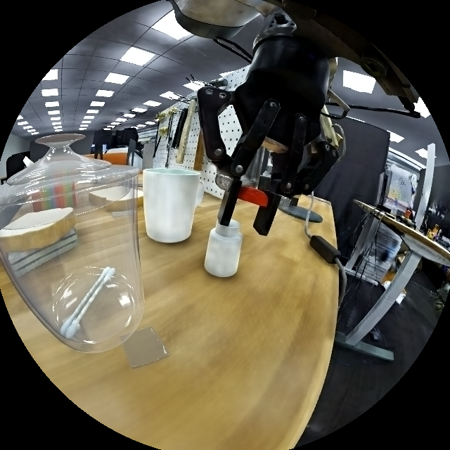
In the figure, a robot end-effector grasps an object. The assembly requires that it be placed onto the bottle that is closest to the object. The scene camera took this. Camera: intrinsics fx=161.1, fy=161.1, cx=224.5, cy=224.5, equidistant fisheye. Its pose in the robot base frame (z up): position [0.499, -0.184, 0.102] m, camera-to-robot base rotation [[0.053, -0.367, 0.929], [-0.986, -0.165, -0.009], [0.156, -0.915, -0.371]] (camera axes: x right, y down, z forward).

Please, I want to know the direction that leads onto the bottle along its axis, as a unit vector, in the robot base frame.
[0.00, 0.00, -1.00]

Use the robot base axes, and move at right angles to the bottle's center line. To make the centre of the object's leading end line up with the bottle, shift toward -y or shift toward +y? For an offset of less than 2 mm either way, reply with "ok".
+y

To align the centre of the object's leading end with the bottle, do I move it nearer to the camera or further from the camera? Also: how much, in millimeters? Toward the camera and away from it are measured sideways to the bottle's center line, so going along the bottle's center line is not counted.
Can't tell exactly from this view: somewhere between 2.0 mm nearer and 10.0 mm further. I'd look again from closer, or from another side.

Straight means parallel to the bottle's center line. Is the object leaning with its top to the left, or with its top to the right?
Top to the right

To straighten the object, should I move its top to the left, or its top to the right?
Top to the left

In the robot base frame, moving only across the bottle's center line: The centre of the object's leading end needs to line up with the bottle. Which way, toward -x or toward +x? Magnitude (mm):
Hard to tell from this view: somewhere between 1.0 mm +x and 12.0 mm +x. I'd look again from closer, or from another side.

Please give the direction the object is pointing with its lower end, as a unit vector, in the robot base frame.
[-0.17, 0.12, -0.98]

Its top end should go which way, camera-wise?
Toward the camera.

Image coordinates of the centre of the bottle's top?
(228, 222)

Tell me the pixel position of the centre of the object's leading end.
(249, 201)

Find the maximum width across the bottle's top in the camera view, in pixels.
24 px

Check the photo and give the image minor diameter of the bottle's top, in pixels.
8 px

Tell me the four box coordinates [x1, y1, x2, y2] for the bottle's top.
[216, 217, 240, 227]

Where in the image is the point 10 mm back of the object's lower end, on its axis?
(253, 190)

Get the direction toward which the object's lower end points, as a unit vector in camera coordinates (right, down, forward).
[-0.28, 0.94, 0.20]

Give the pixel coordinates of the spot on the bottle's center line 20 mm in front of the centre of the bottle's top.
(232, 201)

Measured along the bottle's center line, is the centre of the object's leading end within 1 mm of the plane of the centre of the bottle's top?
no

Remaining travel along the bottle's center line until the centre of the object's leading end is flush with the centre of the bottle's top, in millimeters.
22.4 mm

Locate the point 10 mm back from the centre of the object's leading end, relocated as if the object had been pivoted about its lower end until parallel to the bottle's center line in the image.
(252, 190)
